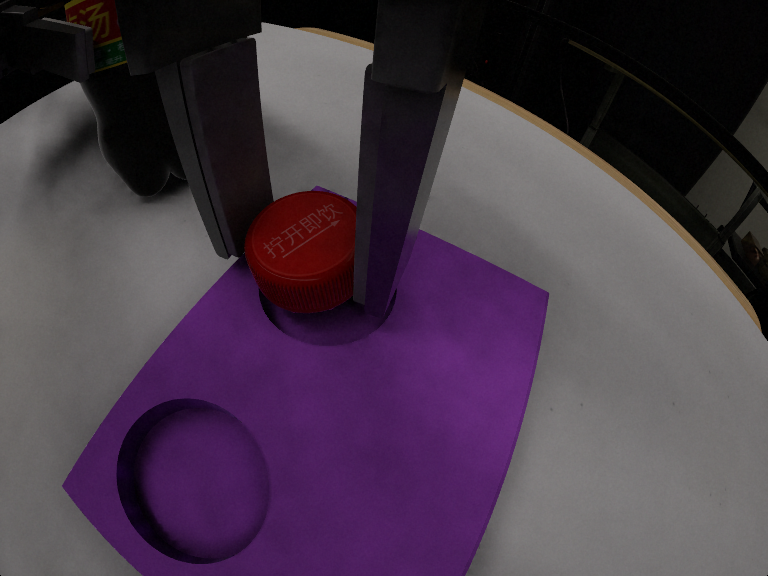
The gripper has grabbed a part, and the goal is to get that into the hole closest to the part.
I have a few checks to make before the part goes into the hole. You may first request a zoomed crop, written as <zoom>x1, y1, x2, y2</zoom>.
<zoom>170, 130, 500, 460</zoom>
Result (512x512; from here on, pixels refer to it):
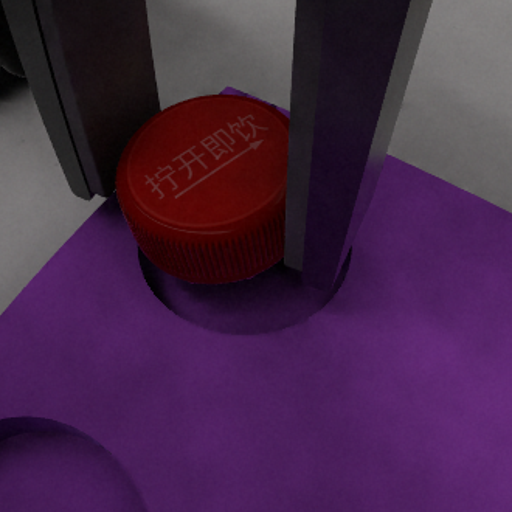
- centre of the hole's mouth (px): [244, 236]
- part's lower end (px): [219, 205]
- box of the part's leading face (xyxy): [133, 139, 308, 285]
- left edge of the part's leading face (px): [133, 212]
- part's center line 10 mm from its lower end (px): [210, 166]
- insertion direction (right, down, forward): [-0.15, 0.58, 0.80]
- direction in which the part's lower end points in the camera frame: [-0.05, 0.51, 0.86]
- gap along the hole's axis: 2.1 mm
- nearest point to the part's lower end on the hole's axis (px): [244, 228]
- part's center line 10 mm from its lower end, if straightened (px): [218, 162]
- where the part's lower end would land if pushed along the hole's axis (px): [219, 213]
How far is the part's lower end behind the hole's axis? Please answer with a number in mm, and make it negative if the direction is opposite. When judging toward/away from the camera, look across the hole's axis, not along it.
+5.0
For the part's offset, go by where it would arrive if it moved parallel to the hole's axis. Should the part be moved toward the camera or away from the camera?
toward the camera
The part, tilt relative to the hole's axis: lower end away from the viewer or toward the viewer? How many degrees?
4° away
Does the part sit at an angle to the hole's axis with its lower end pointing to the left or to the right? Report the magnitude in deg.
6° right
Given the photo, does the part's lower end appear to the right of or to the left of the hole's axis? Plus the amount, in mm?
4.2 mm left
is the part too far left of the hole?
yes
